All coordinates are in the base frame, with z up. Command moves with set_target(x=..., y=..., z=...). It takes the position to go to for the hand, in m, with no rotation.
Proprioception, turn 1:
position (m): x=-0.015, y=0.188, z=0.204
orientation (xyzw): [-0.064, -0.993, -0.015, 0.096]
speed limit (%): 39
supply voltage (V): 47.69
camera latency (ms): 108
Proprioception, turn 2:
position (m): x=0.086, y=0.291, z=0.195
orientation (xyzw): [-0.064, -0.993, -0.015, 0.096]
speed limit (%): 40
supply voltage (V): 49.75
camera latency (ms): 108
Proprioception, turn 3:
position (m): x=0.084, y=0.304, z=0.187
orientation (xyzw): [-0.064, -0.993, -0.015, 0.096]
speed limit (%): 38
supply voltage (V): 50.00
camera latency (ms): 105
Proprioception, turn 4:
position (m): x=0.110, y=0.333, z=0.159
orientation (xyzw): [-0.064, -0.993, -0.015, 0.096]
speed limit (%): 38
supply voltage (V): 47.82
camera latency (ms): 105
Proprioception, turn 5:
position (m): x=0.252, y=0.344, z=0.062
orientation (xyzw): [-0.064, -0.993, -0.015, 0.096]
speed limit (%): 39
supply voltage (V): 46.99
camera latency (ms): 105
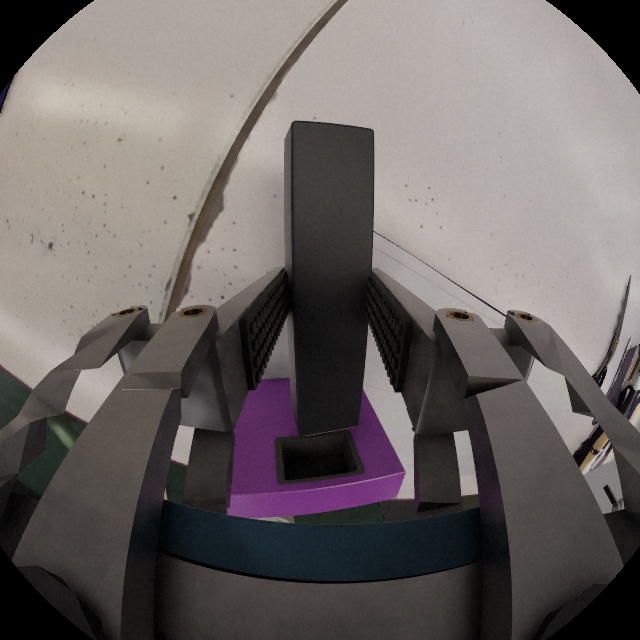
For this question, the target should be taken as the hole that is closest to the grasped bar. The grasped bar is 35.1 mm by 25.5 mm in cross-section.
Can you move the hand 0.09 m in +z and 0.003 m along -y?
set_target(x=0.252, y=0.341, z=0.152)
